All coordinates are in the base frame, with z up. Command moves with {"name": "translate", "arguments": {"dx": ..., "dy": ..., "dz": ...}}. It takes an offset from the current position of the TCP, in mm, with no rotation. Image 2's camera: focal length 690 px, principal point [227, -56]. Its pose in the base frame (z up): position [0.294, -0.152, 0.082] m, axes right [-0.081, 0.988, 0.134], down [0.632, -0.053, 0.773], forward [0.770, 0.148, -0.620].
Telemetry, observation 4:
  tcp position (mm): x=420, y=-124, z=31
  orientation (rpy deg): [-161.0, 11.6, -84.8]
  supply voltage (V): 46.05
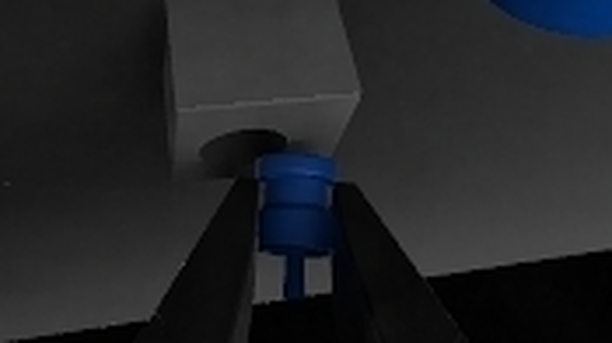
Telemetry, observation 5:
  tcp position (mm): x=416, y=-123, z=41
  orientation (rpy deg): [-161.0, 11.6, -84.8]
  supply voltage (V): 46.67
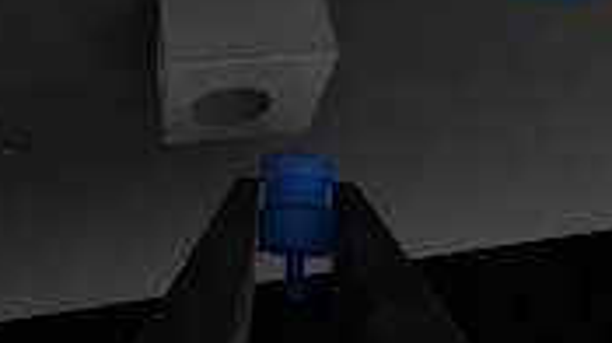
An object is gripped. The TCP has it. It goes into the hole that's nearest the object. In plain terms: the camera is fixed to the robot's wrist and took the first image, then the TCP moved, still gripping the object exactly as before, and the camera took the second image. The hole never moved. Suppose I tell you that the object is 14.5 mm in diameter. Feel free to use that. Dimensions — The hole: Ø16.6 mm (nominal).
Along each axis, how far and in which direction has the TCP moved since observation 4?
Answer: x=-4, y=1, z=10
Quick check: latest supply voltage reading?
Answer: 46.67 V
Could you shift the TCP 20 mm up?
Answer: {"name": "translate", "arguments": {"dx": 0, "dy": 0, "dz": 20}}
